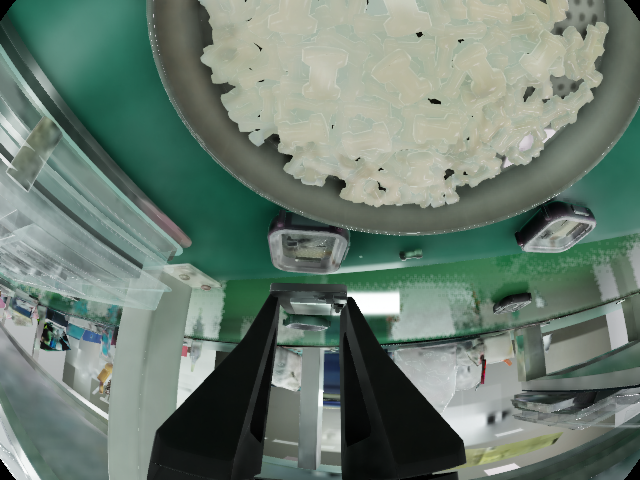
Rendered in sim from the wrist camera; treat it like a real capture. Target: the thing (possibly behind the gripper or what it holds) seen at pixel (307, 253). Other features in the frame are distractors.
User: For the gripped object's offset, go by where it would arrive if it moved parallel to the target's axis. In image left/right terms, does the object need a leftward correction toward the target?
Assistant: Yes
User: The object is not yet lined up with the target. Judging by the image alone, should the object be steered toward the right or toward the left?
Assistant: Toward the left
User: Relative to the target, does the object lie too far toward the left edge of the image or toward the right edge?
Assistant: It lies too far toward the right edge.
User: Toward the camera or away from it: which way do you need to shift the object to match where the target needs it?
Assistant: Away
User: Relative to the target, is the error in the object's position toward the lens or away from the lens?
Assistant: Toward the lens
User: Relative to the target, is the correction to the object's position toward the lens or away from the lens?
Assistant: Away from the lens
